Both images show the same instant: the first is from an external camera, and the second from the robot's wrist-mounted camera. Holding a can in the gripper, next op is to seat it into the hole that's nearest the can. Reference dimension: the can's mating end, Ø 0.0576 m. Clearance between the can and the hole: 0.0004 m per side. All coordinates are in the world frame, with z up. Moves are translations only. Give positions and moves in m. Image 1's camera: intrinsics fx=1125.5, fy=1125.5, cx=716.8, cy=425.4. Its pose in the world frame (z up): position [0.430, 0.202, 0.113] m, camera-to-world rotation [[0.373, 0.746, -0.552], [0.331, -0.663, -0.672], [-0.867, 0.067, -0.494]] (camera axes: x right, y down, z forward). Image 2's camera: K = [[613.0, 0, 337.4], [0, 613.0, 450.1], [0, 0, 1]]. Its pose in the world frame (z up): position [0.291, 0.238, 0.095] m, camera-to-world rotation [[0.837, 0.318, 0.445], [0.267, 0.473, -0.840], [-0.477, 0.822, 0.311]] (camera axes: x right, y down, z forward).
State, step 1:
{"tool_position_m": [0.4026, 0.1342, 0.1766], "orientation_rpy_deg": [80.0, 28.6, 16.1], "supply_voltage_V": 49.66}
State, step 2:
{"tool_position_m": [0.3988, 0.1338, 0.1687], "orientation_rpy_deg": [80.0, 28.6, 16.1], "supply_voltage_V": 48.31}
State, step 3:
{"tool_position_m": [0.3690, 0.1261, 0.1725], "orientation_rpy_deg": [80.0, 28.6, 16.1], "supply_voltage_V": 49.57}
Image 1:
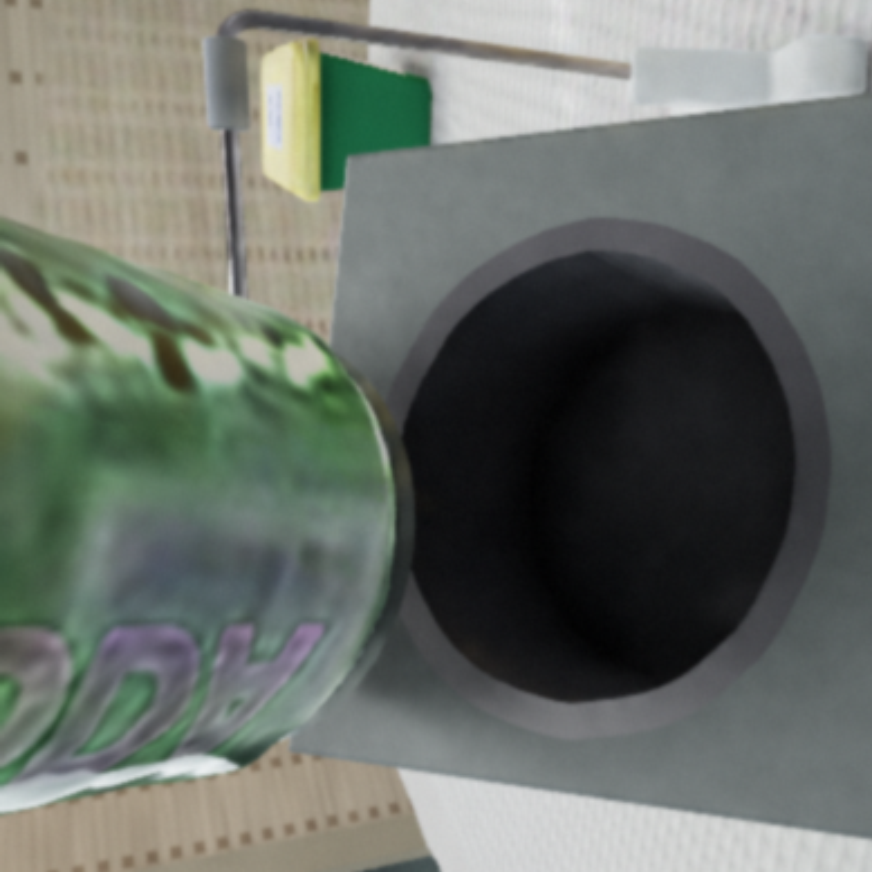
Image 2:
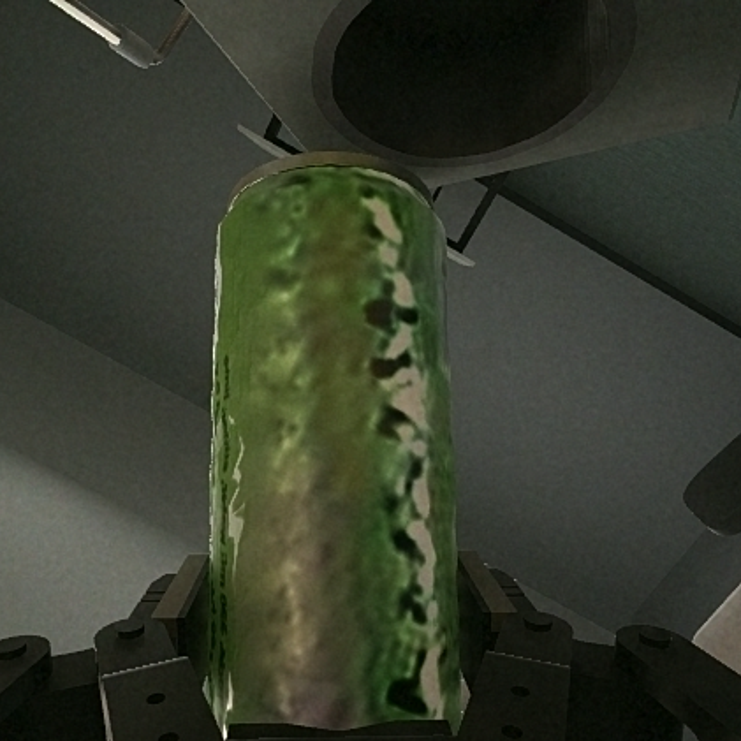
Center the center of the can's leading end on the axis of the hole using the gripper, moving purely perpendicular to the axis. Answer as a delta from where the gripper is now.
[0.0125, 0.0274, -0.0241]

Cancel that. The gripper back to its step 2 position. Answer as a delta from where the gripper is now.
[0.0298, 0.0077, -0.0038]
